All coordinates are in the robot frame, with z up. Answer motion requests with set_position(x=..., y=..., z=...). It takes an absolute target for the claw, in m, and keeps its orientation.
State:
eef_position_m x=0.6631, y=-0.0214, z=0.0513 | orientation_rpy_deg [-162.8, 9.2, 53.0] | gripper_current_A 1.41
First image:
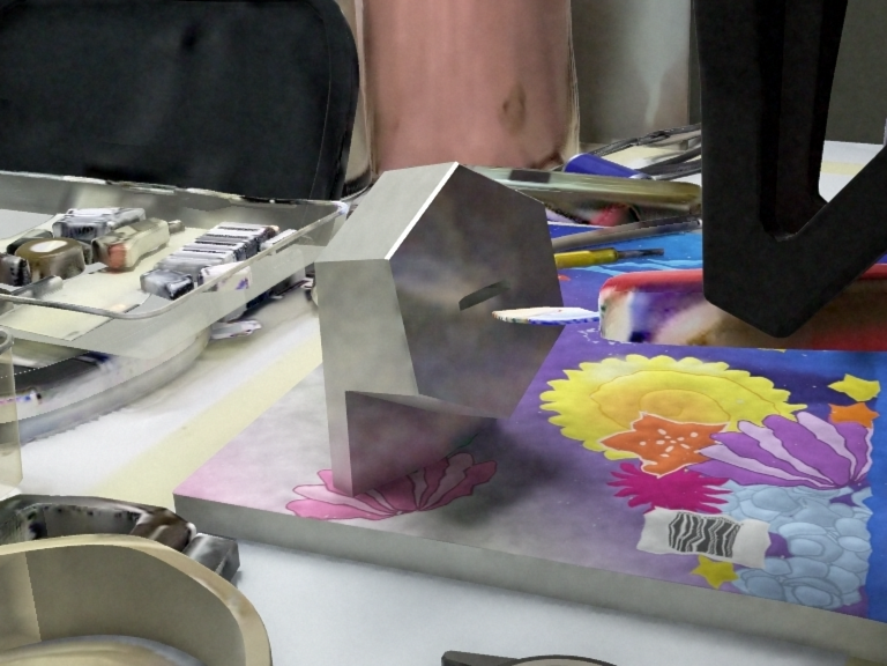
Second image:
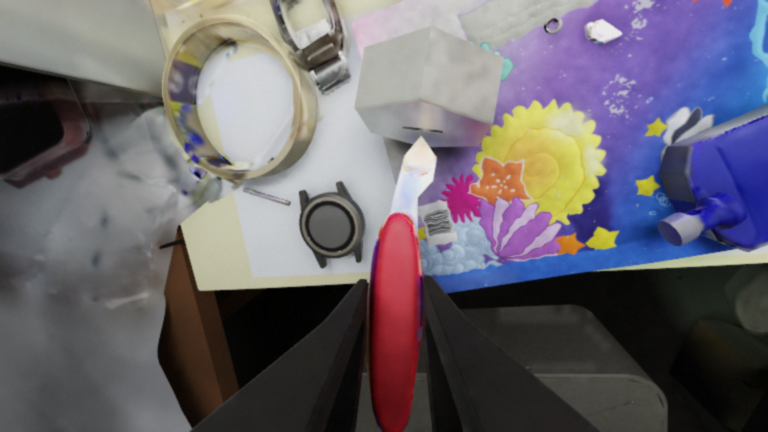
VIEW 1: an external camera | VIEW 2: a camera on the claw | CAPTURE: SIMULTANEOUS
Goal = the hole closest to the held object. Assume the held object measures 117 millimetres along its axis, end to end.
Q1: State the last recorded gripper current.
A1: 1.41 A

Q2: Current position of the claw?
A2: x=0.6631, y=-0.0214, z=0.0513
